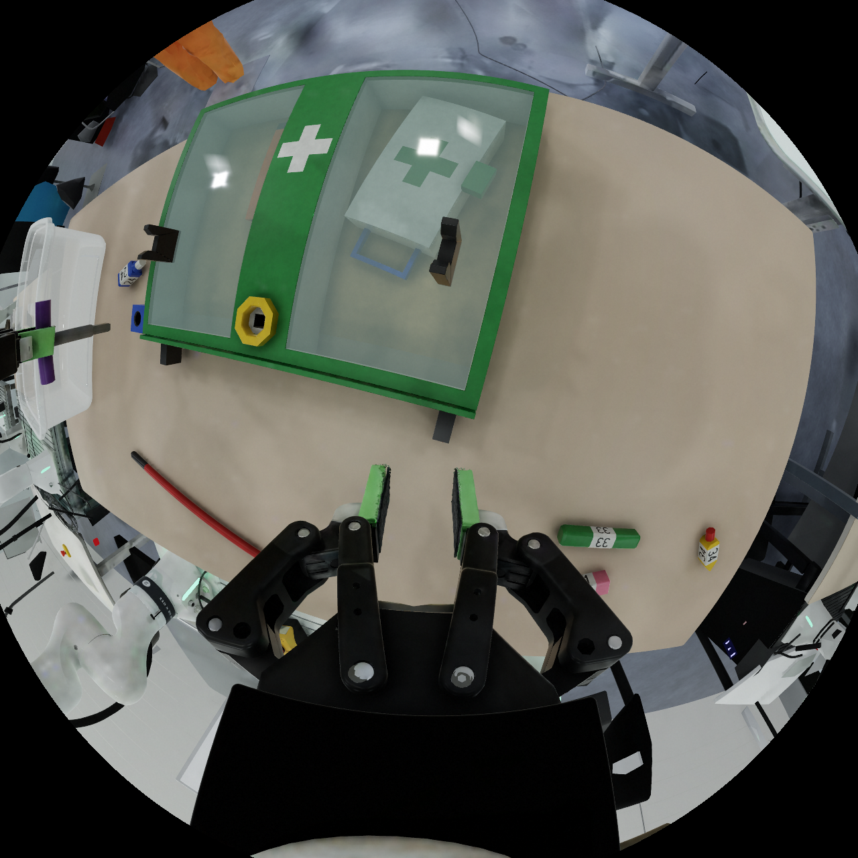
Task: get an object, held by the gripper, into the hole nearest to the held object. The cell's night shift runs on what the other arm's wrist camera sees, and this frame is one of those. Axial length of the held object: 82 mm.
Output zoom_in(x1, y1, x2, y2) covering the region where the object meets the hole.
zoom_in(70, 270, 170, 370)
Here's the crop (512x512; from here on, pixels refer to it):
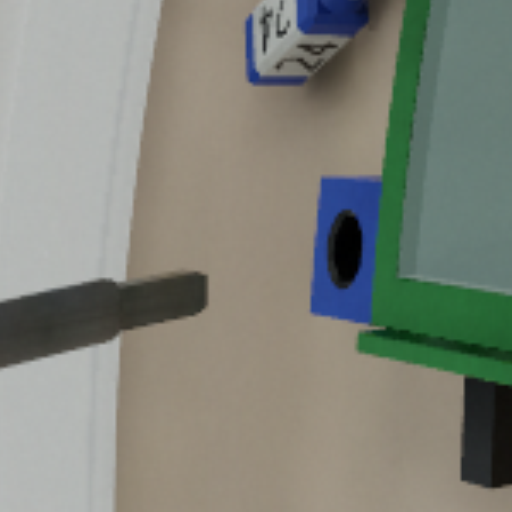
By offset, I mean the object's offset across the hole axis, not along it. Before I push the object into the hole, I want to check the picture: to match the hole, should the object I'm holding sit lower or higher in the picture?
higher
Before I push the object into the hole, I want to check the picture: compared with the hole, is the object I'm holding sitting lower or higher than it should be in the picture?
lower
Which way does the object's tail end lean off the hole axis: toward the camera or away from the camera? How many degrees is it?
away, 1°
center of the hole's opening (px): (344, 249)
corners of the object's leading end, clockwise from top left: (195, 269), (209, 271), (209, 309), (195, 306)
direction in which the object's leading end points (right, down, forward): [0.16, -0.35, 0.92]
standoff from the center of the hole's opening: 34.9 mm
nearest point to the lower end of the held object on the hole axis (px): (204, 260)
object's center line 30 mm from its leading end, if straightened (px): (72, 305)
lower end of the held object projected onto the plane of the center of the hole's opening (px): (341, 276)
